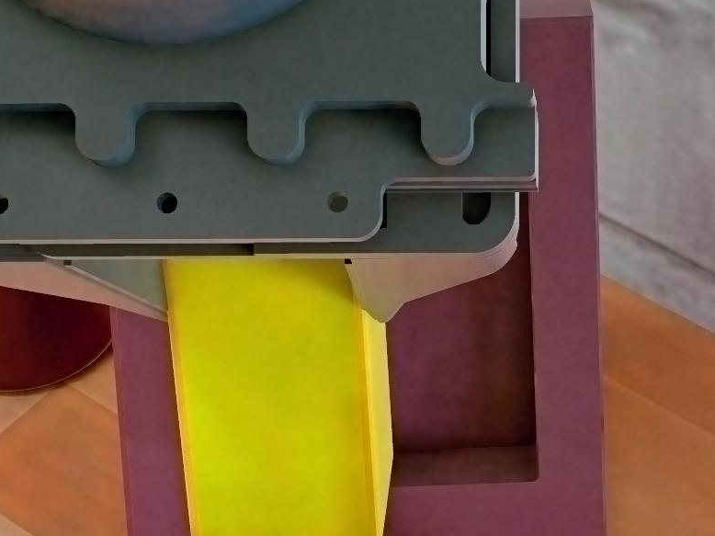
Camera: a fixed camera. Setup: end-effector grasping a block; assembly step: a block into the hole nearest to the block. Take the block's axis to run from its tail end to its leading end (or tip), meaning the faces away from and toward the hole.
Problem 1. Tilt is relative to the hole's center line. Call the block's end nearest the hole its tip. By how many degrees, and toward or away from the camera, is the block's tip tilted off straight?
14 degrees, toward the camera.
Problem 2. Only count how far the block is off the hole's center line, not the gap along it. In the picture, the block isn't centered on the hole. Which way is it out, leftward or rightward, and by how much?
Leftward, 21.5 mm
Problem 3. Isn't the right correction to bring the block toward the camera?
No
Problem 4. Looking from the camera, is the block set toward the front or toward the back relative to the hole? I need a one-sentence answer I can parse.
It is set toward the front.
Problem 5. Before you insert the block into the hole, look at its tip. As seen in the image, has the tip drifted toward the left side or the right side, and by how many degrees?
The right side, 2 degrees
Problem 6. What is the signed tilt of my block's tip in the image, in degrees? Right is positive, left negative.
2°
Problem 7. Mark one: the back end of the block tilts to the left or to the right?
left
